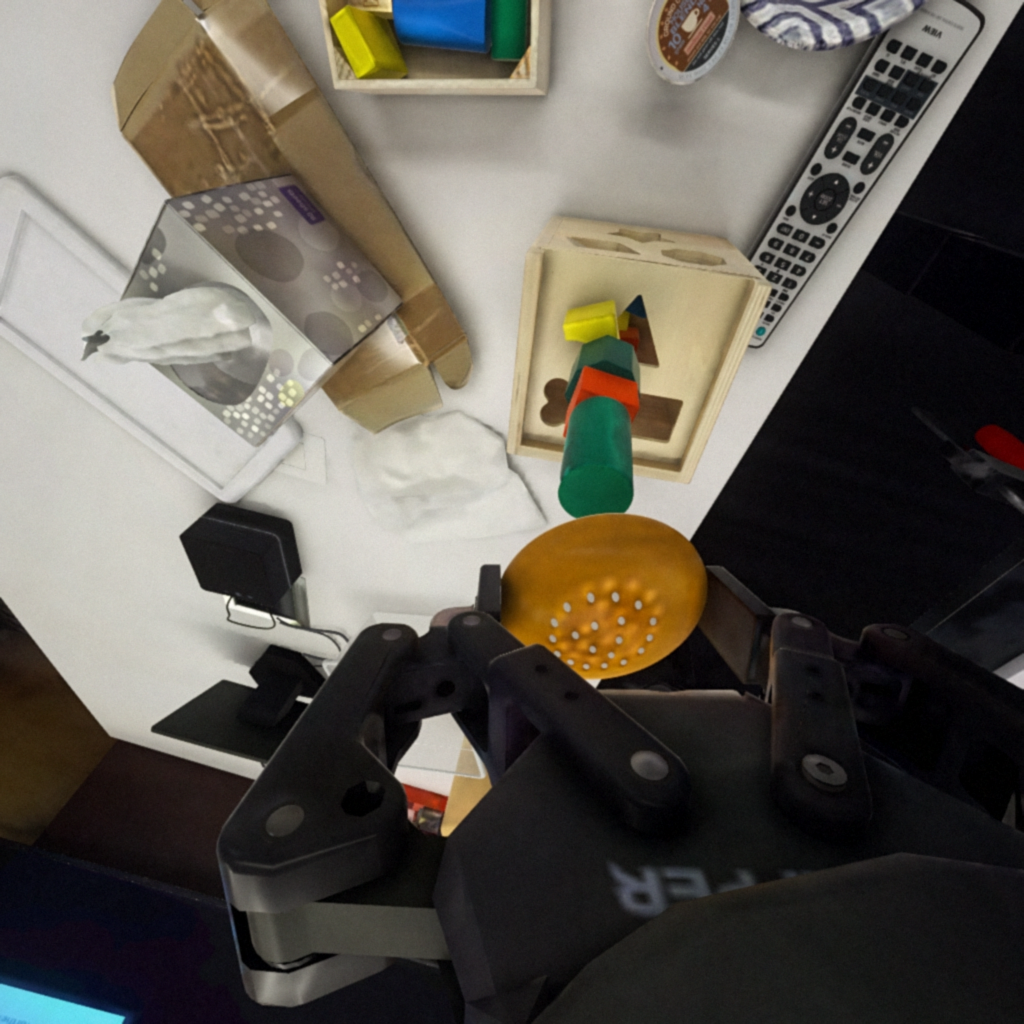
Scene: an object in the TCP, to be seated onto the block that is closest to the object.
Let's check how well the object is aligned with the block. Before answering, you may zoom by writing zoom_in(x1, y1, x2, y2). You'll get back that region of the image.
zoom_in(480, 420, 760, 700)
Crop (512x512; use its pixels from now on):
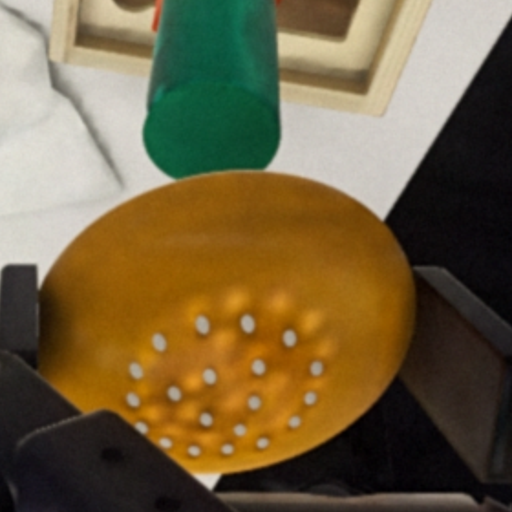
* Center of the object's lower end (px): (215, 318)
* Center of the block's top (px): (210, 139)
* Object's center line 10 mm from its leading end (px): (227, 358)
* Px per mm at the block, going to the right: 4.6
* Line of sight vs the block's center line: 37.2°
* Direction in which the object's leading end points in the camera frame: [-0.07, -0.58, 0.81]
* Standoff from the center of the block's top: 42.4 mm
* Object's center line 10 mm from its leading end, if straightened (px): (213, 360)
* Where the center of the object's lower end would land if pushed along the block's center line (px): (221, 177)
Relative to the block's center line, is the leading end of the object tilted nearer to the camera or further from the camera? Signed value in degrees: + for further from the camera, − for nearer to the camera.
3.3
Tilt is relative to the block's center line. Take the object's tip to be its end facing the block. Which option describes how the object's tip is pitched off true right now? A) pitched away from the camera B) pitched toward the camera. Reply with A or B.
A
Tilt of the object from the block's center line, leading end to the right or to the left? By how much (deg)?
Left, 14.3°
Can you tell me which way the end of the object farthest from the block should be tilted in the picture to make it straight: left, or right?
Left
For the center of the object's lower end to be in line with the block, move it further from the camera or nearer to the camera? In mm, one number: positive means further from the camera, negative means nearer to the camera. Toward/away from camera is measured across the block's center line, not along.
-10.7
